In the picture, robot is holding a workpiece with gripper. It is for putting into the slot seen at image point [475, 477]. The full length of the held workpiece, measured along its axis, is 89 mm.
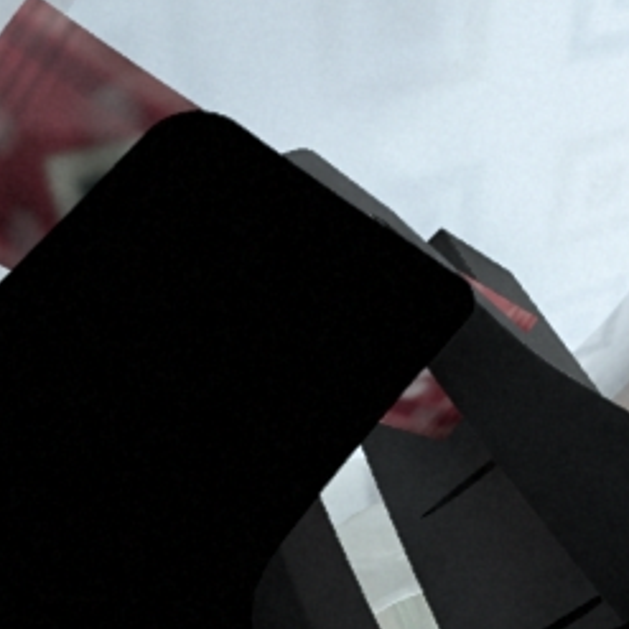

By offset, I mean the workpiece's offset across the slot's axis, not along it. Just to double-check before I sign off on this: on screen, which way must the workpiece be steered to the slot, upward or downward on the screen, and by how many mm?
Downward, 16.4 mm
